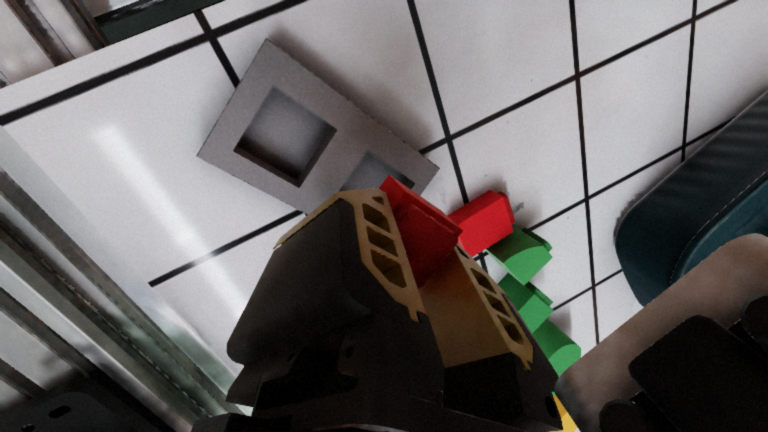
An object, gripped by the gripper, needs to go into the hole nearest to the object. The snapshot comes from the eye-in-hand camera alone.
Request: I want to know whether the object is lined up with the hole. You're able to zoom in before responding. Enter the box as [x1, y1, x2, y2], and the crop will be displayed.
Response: [290, 70, 500, 280]
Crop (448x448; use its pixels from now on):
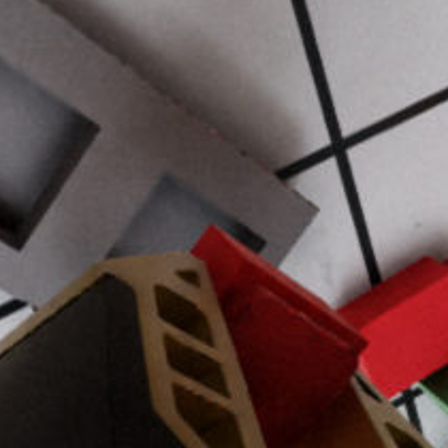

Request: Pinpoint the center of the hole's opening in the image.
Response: (178, 264)

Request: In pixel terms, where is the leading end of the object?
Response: (222, 327)

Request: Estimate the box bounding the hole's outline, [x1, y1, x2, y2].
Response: [84, 170, 268, 348]

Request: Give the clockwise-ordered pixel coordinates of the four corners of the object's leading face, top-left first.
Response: (210, 222), (324, 301), (233, 418), (113, 355)

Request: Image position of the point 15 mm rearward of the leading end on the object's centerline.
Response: (249, 362)

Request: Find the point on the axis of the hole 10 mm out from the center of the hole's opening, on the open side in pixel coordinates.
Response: (190, 277)

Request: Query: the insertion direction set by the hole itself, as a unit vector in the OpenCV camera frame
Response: [-0.31, -0.39, 0.87]

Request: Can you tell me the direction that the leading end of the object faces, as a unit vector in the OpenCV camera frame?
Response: [-0.30, -0.41, 0.86]

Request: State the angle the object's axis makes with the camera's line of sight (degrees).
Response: 33

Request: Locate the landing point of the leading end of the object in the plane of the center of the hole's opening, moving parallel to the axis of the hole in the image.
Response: (151, 242)

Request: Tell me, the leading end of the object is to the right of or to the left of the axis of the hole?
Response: left

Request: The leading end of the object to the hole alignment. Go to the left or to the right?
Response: right

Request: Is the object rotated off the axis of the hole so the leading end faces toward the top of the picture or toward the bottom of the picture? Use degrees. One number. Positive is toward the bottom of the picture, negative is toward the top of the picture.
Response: -1

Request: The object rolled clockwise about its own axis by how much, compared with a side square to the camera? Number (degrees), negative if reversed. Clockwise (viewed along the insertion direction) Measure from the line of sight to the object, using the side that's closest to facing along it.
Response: -19

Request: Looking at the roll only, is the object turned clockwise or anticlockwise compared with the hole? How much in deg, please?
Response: 1° clockwise

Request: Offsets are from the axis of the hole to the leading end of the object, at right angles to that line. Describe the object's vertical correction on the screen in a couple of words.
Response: Move it down

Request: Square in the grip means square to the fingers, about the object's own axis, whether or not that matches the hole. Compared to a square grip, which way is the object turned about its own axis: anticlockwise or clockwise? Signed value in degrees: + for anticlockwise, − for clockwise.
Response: 0
